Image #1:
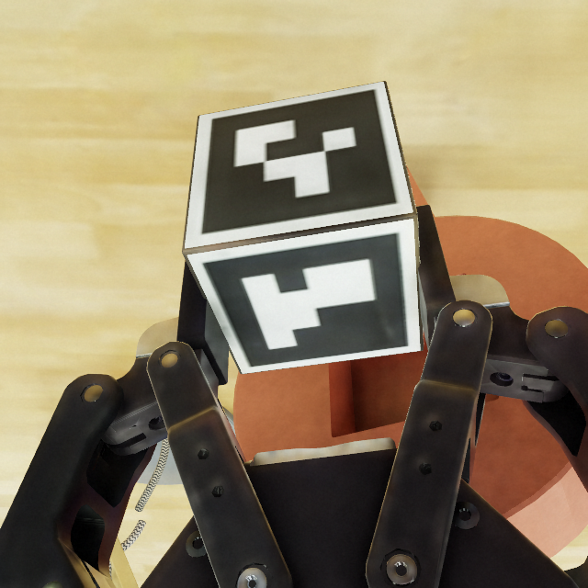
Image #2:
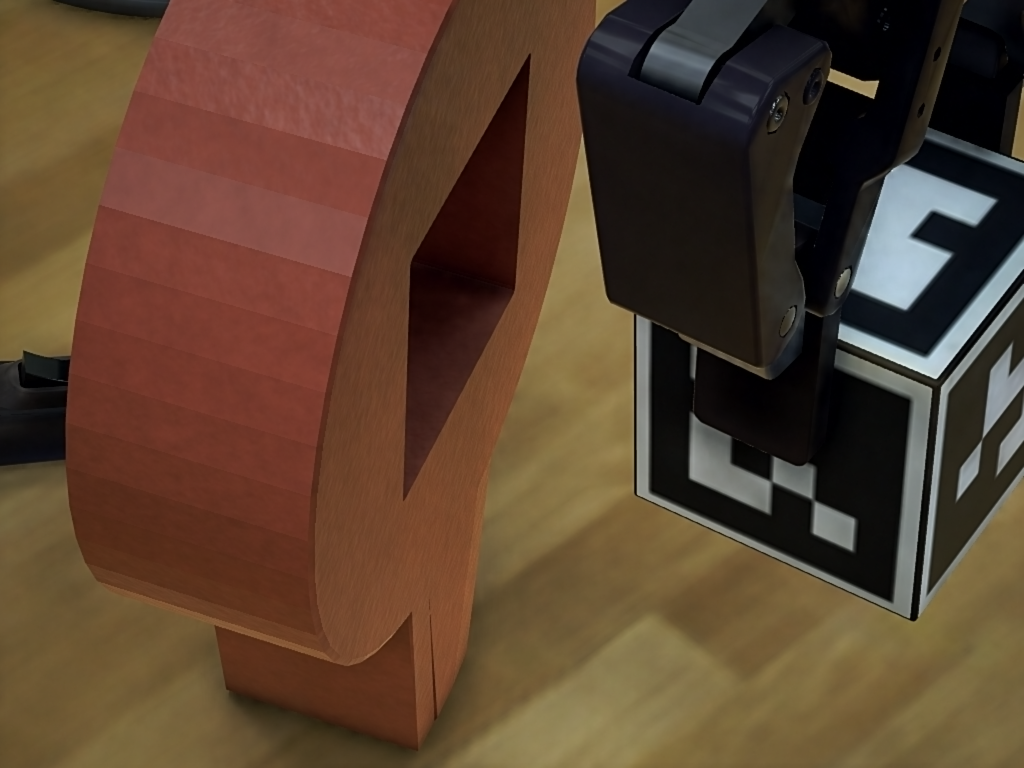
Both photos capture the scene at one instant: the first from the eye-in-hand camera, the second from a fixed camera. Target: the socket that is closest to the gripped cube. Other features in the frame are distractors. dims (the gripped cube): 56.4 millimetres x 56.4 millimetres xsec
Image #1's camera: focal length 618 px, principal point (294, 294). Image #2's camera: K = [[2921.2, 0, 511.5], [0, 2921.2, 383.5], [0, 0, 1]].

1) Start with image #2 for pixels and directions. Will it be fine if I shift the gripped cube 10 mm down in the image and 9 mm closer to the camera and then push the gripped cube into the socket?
Not yet. Swing the gripped cube's tail end 7 degrees up in the image and 13 degrees farther from the camera, pivoting on its leading end. Then make that move, and guide it straight in.
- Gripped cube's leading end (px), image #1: (324, 292)
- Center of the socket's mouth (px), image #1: (401, 351)
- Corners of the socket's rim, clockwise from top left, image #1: (326, 314), (465, 272), (499, 398), (331, 438)
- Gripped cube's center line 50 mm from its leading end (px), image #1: (297, 176)
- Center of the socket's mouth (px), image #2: (466, 277)
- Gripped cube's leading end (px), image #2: (716, 287)
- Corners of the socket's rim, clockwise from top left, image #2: (531, 50), (515, 291), (402, 503), (410, 261)
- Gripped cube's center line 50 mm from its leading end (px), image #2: (971, 392)
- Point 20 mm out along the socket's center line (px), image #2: (574, 308)
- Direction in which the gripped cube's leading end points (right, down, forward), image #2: [-0.83, -0.37, 0.42]
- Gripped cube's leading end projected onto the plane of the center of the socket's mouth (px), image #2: (493, 224)
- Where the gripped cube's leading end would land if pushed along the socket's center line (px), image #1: (367, 363)
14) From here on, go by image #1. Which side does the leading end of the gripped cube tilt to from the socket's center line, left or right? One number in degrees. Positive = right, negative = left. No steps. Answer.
-12
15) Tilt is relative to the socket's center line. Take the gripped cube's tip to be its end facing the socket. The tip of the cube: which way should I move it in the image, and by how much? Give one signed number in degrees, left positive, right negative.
-12°
